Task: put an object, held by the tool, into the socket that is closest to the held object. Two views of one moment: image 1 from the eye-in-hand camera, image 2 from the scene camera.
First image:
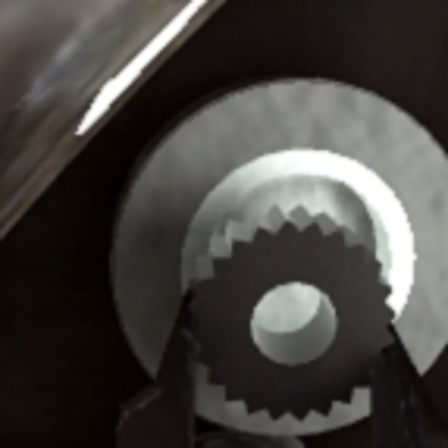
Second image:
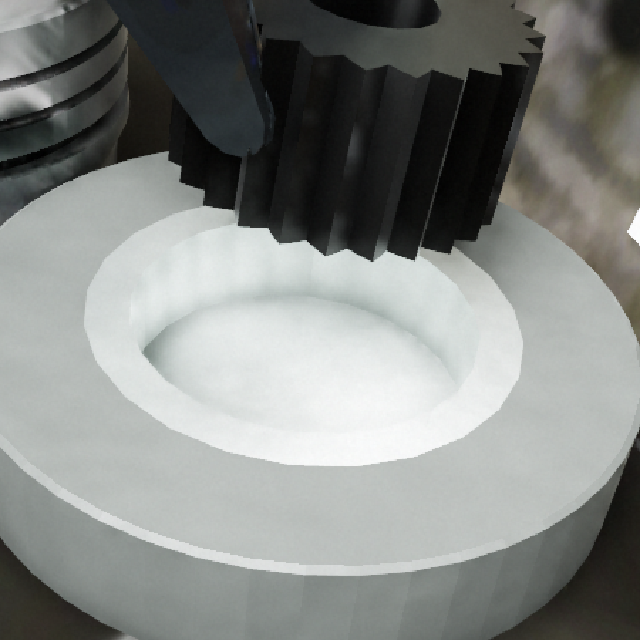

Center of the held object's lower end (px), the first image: (282, 296)
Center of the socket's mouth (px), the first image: (300, 268)
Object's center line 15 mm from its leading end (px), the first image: (290, 316)
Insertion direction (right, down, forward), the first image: [-0.15, -0.32, 0.94]
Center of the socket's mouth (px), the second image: (306, 316)
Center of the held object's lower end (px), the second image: (333, 172)
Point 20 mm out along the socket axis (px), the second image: (323, 170)
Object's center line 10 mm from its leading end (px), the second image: (350, 91)
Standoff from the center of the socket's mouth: 1.59 cm
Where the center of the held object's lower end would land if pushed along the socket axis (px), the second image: (319, 284)
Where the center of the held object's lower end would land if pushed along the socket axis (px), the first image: (269, 275)
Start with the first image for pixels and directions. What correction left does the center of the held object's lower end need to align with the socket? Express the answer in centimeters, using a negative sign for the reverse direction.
-0.71
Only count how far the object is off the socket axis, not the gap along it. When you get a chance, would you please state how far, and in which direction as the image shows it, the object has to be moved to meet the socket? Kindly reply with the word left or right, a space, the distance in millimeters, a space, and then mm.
right 7.1 mm
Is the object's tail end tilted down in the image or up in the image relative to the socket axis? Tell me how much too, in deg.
3 degrees up
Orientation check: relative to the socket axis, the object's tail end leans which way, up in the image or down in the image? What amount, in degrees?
3 degrees up
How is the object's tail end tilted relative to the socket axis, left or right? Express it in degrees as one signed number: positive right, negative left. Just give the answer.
-5
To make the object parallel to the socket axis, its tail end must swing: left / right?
Right
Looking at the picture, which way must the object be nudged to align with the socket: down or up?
Up
